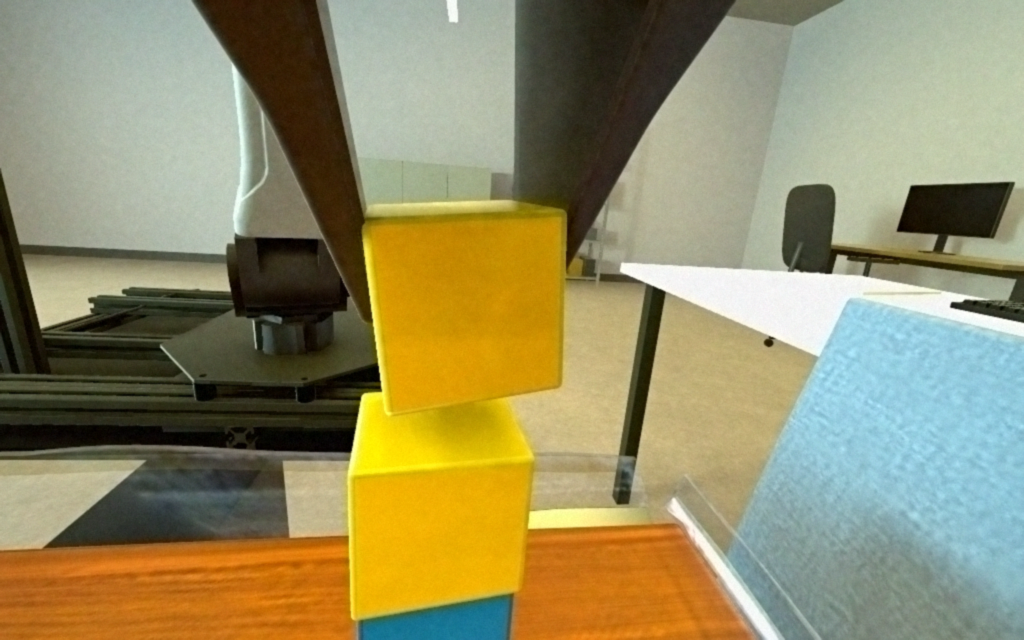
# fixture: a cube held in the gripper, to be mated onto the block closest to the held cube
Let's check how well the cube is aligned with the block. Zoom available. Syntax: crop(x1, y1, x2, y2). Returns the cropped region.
crop(280, 140, 700, 560)
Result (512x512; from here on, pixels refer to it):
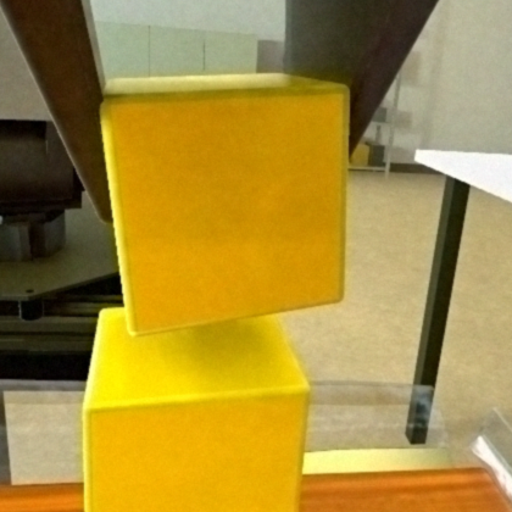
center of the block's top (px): (195, 341)
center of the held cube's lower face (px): (224, 274)
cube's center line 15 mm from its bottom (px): (218, 182)
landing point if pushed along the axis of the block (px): (221, 335)
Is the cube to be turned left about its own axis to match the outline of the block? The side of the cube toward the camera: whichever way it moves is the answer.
yes
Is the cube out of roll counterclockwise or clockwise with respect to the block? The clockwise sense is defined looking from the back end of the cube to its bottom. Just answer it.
counterclockwise
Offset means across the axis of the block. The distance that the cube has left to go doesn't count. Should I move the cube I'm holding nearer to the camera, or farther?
I should move it nearer.
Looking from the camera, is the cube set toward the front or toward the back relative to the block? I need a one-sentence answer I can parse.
It is set toward the back.
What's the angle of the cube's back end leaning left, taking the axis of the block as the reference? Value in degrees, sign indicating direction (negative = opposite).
+5.4
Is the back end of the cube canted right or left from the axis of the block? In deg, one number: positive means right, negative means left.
-5.4
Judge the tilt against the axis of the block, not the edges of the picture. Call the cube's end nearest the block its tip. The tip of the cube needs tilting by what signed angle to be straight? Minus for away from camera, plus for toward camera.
+3.1°
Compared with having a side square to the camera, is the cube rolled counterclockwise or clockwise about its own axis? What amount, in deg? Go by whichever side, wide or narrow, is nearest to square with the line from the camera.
8.6° counterclockwise
